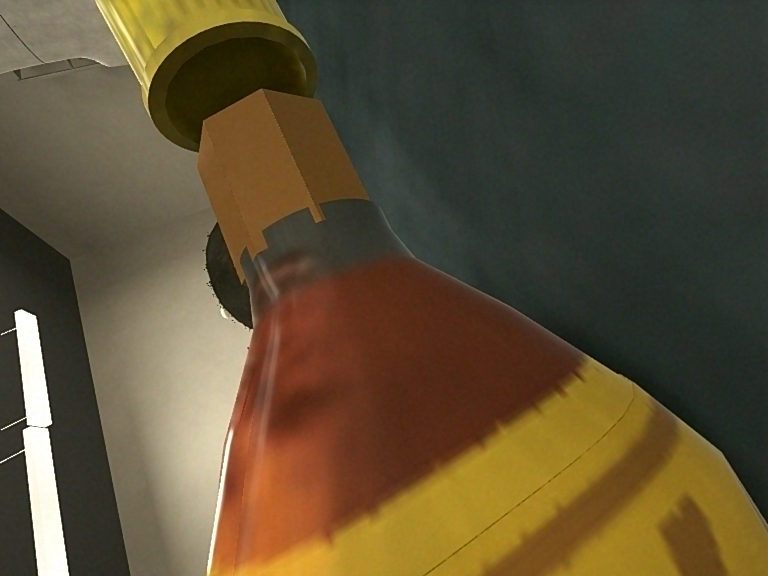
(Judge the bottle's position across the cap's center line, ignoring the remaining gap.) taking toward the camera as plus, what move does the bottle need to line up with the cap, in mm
-3.2 mm
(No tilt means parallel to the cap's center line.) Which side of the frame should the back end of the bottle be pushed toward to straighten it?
Right
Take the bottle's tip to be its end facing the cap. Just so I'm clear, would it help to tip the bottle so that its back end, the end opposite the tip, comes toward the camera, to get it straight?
No
